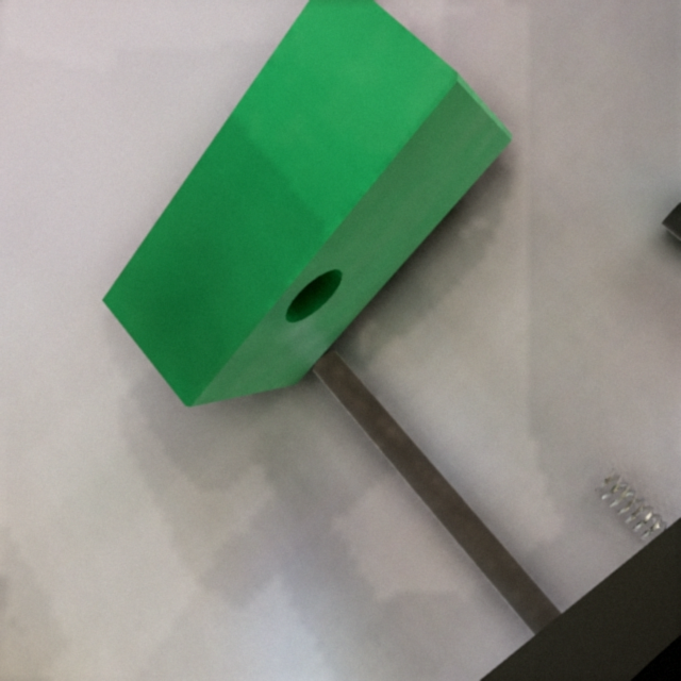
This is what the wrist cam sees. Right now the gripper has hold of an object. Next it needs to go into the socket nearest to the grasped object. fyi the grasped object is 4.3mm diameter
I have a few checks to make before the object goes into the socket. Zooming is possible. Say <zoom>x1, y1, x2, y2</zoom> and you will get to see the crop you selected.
<zoom>140, 200, 530, 590</zoom>
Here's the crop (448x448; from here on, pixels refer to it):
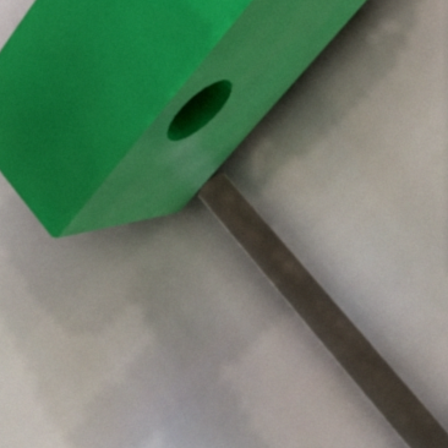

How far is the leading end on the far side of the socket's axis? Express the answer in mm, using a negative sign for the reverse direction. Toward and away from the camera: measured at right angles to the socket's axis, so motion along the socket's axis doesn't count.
6.7

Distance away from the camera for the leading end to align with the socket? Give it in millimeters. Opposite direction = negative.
-6.7

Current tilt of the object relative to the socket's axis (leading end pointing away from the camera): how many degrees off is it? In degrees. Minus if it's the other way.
4

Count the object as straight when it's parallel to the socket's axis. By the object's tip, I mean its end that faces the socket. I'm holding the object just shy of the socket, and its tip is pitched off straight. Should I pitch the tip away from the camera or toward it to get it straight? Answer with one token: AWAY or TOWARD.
TOWARD

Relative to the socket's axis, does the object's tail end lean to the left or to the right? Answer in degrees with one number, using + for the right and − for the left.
-1

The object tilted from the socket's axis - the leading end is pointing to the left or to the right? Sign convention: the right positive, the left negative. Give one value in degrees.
1
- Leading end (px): [212, 185]
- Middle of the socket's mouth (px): [200, 111]
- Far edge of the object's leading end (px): [216, 189]
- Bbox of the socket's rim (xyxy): [167, 79, 231, 141]
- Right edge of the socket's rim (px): [231, 82]
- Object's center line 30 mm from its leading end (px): [372, 374]
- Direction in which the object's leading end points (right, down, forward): [-0.62, -0.71, 0.34]
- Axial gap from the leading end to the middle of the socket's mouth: 6.1 mm
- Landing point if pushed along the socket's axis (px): [182, 151]
